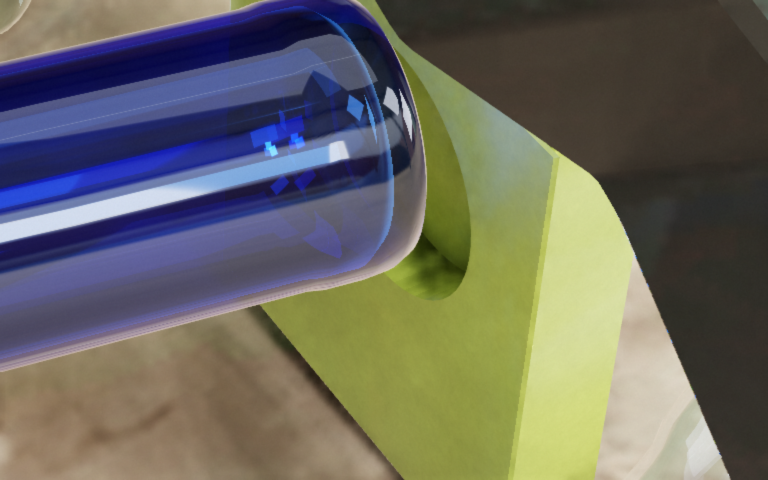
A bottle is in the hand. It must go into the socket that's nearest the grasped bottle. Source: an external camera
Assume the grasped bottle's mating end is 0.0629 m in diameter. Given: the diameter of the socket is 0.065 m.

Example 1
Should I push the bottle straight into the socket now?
No. Swing the bottle's rear end 6.6° toward the bottom of the picture and 5.6° to the near side, pivoting on its leading end. Shift the bottle 9 mm toward the bottom of the picture and 14 mm to the far side. Then slide it straight in.
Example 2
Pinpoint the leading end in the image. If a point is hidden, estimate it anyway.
(377,123)
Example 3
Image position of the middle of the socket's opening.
(387,162)
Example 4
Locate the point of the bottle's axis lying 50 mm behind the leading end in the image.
(160,177)
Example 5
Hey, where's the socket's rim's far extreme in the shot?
(330,184)
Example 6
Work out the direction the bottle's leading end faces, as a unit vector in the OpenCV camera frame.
[0.91, -0.24, 0.34]
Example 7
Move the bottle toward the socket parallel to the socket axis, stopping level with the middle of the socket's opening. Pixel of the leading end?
(398,115)
